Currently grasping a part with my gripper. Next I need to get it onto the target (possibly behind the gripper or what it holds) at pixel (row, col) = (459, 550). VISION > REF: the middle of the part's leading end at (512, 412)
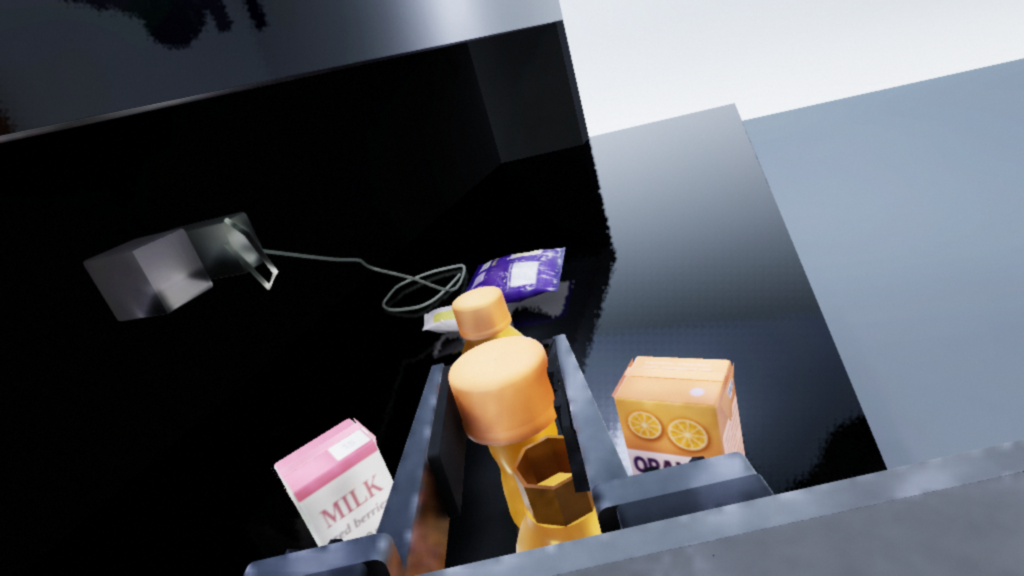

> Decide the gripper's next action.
Move the part 7 mm right. Then slide it straight on.
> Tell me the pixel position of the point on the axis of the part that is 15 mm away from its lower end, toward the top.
(499, 371)
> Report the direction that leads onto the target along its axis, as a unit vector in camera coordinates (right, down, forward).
[0.27, 0.89, 0.37]
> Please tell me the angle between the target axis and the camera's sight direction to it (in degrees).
50.7 degrees
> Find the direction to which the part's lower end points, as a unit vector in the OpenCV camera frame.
[0.27, 0.90, 0.35]
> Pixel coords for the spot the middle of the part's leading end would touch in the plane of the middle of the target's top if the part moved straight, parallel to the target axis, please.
(530, 465)
